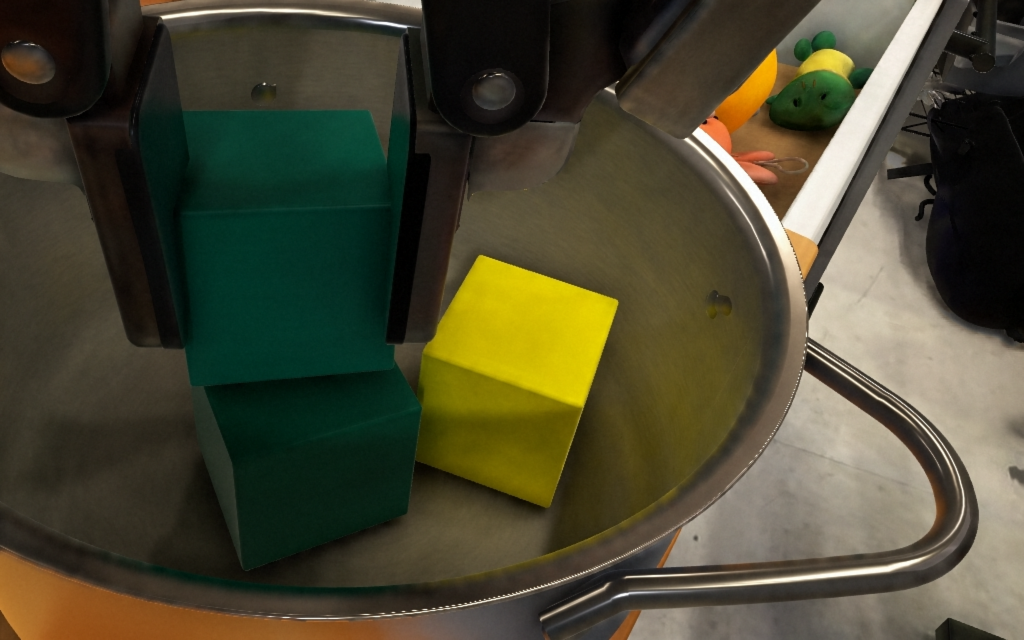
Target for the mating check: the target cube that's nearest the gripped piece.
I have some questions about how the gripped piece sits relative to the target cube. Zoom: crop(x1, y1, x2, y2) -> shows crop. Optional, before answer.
crop(30, 150, 500, 620)
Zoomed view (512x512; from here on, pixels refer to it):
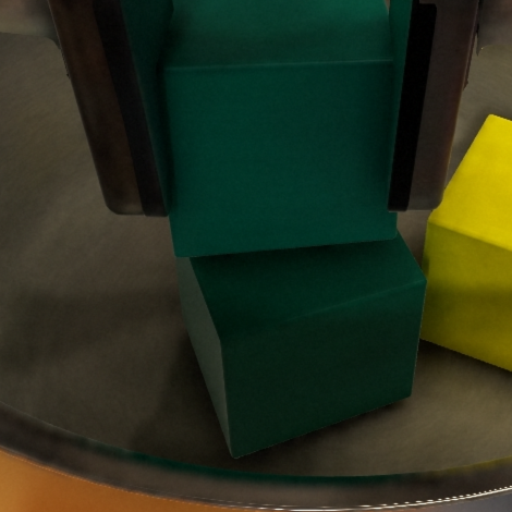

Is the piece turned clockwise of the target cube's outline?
Yes.

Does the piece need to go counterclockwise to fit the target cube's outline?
Yes

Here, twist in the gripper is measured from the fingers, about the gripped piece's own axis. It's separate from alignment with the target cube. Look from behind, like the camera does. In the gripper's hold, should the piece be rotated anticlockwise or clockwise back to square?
It should be rotated clockwise by 7 degrees.

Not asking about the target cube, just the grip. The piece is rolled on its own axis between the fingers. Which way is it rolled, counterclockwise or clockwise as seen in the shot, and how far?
Counterclockwise, 7°

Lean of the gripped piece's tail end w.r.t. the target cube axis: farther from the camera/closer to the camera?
Farther

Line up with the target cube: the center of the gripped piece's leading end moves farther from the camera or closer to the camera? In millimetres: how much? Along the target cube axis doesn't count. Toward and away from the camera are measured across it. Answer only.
7 mm closer

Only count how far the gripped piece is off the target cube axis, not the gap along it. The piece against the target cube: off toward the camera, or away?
away

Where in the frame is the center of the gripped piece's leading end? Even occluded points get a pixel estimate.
(281, 184)

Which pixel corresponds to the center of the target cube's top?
(295, 235)

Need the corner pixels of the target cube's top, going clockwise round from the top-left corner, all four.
(163, 191), (354, 150), (430, 280), (220, 342)

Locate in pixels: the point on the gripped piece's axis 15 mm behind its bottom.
(277, 98)

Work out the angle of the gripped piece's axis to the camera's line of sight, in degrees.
52

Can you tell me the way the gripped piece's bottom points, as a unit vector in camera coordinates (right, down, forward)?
[-0.12, 0.79, 0.61]

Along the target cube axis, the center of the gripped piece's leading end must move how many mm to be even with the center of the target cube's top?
3 mm

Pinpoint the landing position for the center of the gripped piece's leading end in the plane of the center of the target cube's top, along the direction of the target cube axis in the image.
(282, 200)

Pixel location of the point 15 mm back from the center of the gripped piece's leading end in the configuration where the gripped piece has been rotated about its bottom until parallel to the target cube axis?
(280, 104)
